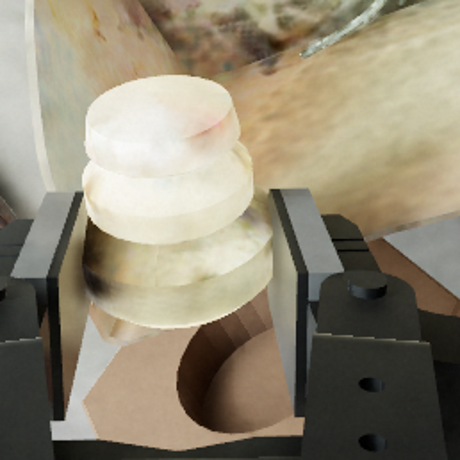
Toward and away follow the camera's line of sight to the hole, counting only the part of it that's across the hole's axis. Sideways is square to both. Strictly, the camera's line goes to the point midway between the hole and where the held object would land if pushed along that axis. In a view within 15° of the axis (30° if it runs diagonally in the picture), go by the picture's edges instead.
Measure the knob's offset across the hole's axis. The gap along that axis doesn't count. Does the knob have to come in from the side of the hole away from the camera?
No
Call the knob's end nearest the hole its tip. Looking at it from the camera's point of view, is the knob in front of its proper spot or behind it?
front
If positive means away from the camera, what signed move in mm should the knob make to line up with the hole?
+21.3 mm
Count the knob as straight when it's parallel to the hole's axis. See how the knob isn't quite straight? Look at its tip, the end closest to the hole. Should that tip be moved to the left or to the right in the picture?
Right
